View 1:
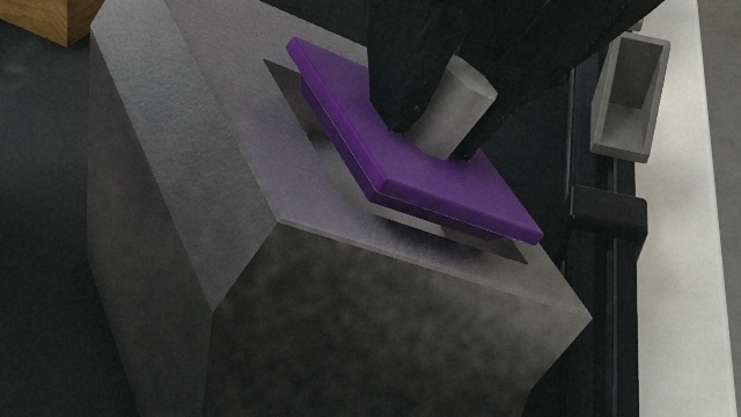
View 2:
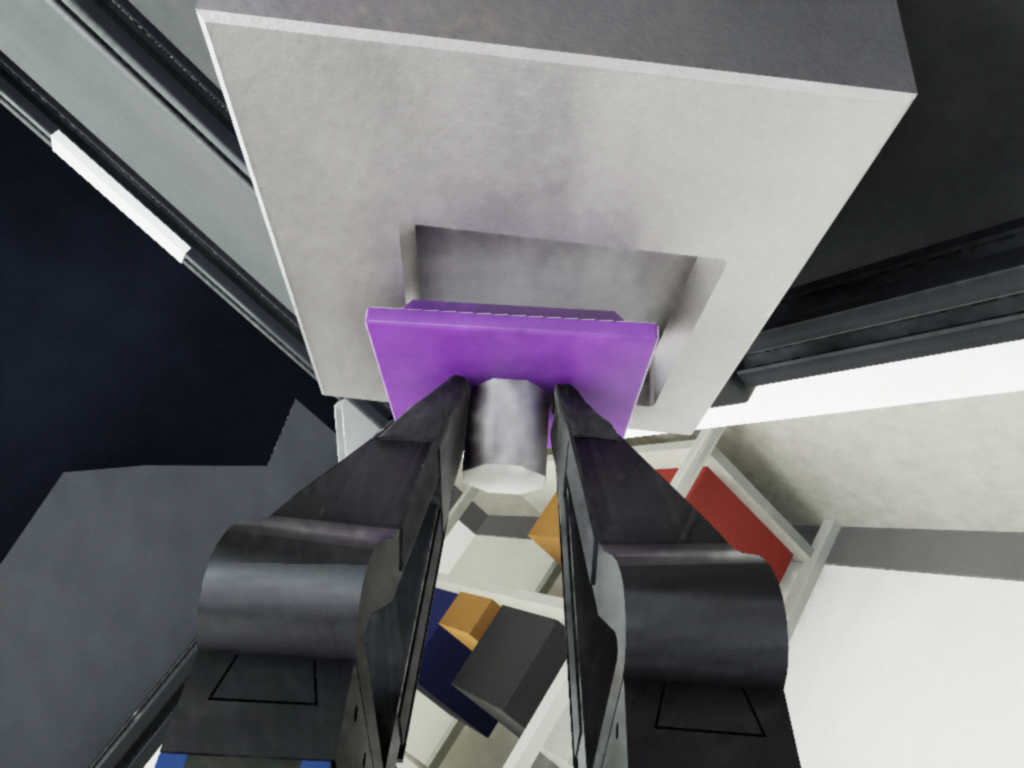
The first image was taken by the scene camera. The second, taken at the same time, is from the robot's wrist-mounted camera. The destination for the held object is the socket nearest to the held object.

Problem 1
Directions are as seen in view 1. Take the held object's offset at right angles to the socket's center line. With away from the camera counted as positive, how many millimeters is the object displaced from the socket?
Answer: -10.0 mm
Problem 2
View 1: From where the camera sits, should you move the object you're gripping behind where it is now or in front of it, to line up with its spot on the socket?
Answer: Behind
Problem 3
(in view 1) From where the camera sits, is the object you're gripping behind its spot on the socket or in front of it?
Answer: In front
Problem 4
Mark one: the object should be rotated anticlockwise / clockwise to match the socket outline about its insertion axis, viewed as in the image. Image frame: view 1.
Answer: clockwise
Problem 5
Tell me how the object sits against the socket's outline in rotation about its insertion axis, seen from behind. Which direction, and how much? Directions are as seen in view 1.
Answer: Counterclockwise, 3 degrees
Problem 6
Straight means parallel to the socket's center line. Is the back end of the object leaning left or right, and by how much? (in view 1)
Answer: Right, 2°
